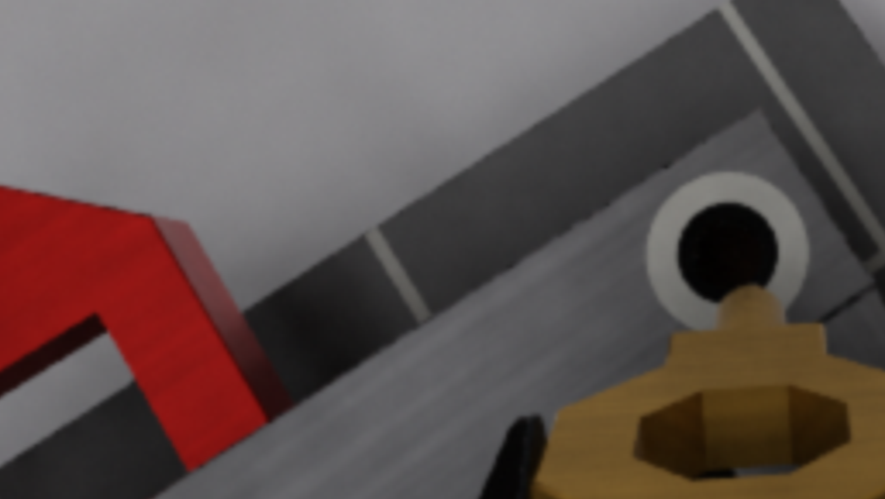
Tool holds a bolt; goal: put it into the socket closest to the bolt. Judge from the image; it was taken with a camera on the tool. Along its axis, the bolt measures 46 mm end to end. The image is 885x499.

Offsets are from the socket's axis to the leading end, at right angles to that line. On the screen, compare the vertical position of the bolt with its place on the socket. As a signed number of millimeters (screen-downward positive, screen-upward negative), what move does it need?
-4.8 mm
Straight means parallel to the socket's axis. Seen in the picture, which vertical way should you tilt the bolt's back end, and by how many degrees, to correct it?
Up, 20.5°
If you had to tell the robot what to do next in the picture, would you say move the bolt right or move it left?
I'd say move it left.
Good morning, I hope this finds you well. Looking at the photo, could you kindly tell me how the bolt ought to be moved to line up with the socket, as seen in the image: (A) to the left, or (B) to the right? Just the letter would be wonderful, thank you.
A
